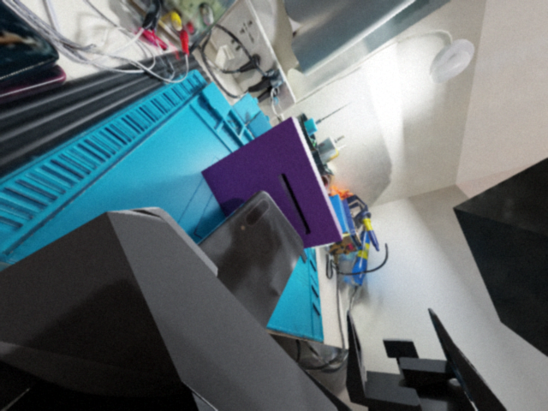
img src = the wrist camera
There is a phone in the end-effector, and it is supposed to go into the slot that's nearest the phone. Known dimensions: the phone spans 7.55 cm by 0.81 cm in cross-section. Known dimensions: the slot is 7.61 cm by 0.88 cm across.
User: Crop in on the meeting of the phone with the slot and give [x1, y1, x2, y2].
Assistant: [190, 140, 370, 320]
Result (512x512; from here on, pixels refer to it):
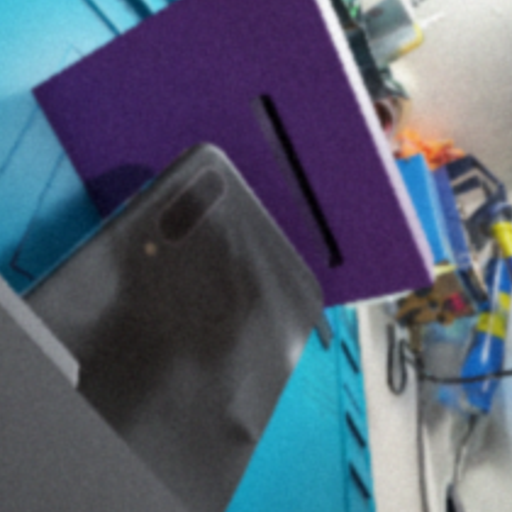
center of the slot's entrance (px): (298, 184)
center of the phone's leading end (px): (266, 220)
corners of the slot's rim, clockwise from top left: (247, 100), (267, 90), (346, 264), (325, 269)
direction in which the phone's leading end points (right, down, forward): [0.47, -0.54, 0.70]
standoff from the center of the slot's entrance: 24 mm
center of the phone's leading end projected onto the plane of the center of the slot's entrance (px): (282, 195)
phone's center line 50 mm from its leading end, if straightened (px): (213, 298)
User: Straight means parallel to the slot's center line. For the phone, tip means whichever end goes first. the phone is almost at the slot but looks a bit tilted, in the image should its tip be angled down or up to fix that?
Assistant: its tip should be angled down.
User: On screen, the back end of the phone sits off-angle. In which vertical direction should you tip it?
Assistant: Up
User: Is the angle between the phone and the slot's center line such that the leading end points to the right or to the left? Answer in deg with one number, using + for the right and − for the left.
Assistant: 9.2
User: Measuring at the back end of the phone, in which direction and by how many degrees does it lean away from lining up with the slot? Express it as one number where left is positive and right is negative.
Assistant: +9.2°
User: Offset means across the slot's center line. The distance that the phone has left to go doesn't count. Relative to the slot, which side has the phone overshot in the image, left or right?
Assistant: Left
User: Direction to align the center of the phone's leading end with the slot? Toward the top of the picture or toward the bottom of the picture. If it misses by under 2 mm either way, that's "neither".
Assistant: up
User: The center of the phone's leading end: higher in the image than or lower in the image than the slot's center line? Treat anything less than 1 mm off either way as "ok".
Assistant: lower
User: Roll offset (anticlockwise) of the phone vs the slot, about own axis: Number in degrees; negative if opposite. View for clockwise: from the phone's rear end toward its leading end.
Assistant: 8.2
